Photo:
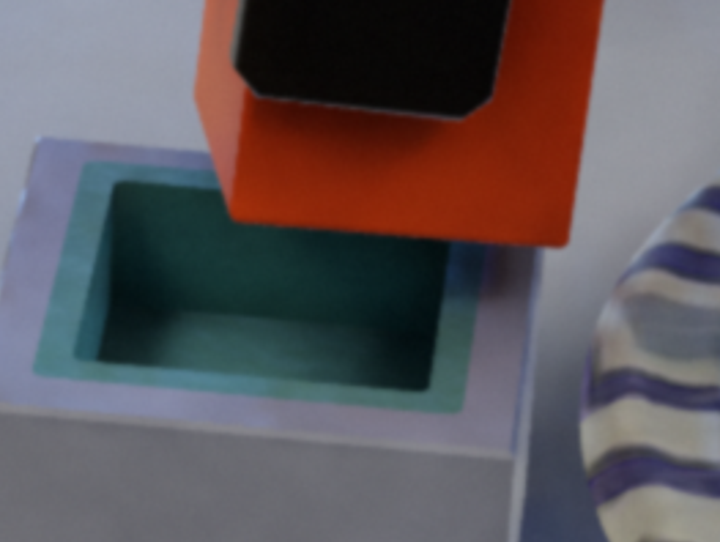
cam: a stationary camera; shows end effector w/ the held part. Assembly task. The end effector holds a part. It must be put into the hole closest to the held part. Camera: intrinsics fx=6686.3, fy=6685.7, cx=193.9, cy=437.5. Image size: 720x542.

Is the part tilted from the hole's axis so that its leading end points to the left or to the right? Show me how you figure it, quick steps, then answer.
Leading end at (376, 175)
10 mm back along its center line: (392, 67)
If it were straight, that would be at (382, 74)
The difference has a component of 9.1 px to the right
At about 11.65 px/mm, that's 9.1 / 11.65 = 0.8 mm
Its upper end leans asin(0.8 / 10) = 5° that way, so its leading end points to the left
Final answer: Left
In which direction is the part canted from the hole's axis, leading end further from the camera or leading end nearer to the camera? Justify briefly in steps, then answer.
Leading end at (376, 175)
10 mm back along its center line: (392, 67)
If it were straight, that would be at (382, 74)
The difference has a component of 9.4 px further from the camera
At about 5.64 px/mm, that's 9.4 / 5.64 = 1.7 mm
Its upper end leans asin(1.7 / 10) = 10° that way, so its leading end points nearer to the camera
Final answer: Nearer
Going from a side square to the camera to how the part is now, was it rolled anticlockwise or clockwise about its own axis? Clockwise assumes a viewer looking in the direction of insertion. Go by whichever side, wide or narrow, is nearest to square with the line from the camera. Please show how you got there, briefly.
Across its leading end, its midline runs from (209, 161) to (541, 189)
Square to the camera, that would run from (209, 150) to (543, 200)
So it's rolled about 11° anticlockwise
Final answer: Anticlockwise
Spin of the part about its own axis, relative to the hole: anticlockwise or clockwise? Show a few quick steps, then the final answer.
Across its leading end, its midline runs from (209, 161) to (541, 189)
Matched to the hole, that would run from (209, 149) to (543, 201)
So it's rolled about 12° anticlockwise
Final answer: Anticlockwise
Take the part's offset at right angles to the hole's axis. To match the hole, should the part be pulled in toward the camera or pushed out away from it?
Pulled in
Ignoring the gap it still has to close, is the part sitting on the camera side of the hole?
No
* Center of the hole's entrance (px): (267, 283)
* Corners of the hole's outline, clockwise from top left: (114, 179), (455, 210), (428, 392), (71, 359)
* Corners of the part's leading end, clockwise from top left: (191, 101), (515, 128), (569, 252), (229, 225)
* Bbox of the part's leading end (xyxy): [191, 101, 569, 252]
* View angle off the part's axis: 70 deg
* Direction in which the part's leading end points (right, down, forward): [-0.13, 0.92, 0.38]
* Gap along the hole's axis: 6.3 mm
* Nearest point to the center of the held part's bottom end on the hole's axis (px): (271, 220)
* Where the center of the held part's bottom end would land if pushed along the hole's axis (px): (372, 237)
